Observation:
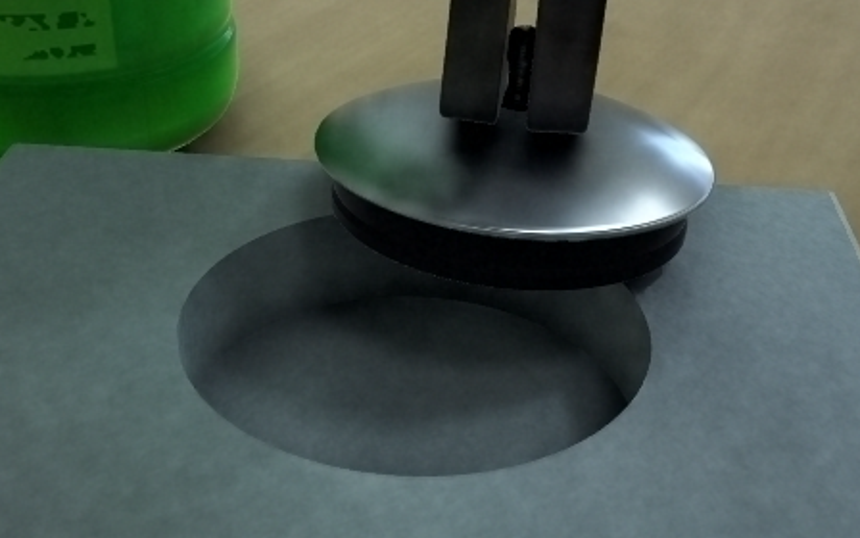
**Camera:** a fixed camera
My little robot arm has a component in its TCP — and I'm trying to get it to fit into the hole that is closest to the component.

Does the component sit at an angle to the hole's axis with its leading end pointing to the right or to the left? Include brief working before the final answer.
Leading end at (506, 207)
20 mm back along its center line: (522, 61)
If it were straight, that would be at (516, 64)
The difference has a component of 6.6 px to the right
At about 8.14 px/mm, that's 6.6 / 8.14 = 0.8 mm
Its rear end leans asin(0.8 / 20) = 2° that way, so its leading end points to the left
Final answer: left
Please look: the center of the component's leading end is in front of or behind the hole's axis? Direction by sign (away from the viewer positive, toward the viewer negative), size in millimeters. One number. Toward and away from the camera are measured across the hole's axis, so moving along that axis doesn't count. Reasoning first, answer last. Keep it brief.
Leading end at (506, 207), hole at (413, 320)
Gap along the axis ≈ 3.0 mm
Pushed straight in, it lands at (505, 228)
Its miss has a component of 96.5 px away from the viewer
Scale that way ≈ 4.2 px/mm
Offset = 96.5 / 4.2 = 23.0 mm
Final answer: 23.0
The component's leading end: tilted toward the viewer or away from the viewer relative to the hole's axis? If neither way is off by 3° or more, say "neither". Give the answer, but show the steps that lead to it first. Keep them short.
Leading end at (506, 207)
20 mm back along its center line: (522, 61)
If it were straight, that would be at (516, 64)
The difference has a component of 4.3 px away from the viewer
At about 3.01 px/mm, that's 4.3 / 3.01 = 1.4 mm
Its rear end leans asin(1.4 / 20) = 4° that way, so its leading end points toward the viewer
Final answer: toward
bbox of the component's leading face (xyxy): [331, 142, 684, 292]
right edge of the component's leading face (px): (684, 223)
